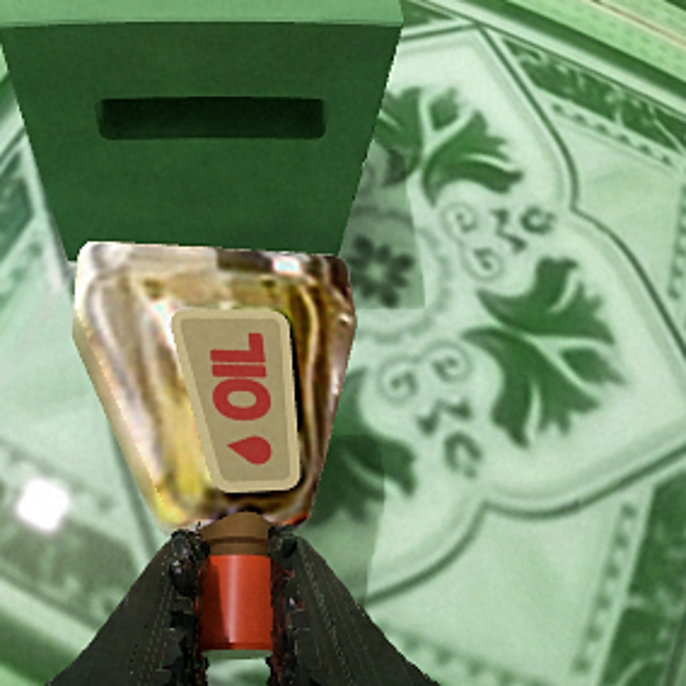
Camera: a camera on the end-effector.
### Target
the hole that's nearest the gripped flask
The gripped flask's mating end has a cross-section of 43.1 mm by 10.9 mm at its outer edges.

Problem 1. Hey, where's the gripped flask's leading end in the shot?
[212, 262]

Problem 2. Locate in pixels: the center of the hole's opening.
[212, 118]

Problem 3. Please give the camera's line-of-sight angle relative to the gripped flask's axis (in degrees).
54°

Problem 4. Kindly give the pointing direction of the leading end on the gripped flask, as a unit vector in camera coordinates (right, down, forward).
[-0.11, -0.83, 0.55]

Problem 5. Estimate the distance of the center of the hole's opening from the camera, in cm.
14.8 cm

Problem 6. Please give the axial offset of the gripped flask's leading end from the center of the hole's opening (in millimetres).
36 mm

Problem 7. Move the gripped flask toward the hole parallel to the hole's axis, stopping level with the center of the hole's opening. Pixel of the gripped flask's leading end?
[211, 91]

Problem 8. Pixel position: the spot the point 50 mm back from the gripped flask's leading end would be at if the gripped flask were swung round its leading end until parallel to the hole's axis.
[217, 587]

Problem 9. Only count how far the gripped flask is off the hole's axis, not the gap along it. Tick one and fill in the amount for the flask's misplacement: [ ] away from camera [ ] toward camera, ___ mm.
Toward camera, 8 mm

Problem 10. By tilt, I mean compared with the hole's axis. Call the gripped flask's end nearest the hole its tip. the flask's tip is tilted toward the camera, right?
no

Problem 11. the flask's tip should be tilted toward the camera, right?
yes

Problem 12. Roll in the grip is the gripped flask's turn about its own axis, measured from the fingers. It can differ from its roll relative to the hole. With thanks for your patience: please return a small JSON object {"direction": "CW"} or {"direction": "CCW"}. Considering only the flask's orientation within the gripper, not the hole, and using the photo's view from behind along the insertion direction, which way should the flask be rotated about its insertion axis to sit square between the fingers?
{"direction": "CCW"}

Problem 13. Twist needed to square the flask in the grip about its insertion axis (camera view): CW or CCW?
CCW

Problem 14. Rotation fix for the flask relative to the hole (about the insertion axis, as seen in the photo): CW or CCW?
CCW

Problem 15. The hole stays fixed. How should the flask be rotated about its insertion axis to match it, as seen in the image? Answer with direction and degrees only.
counterclockwise 11 degrees
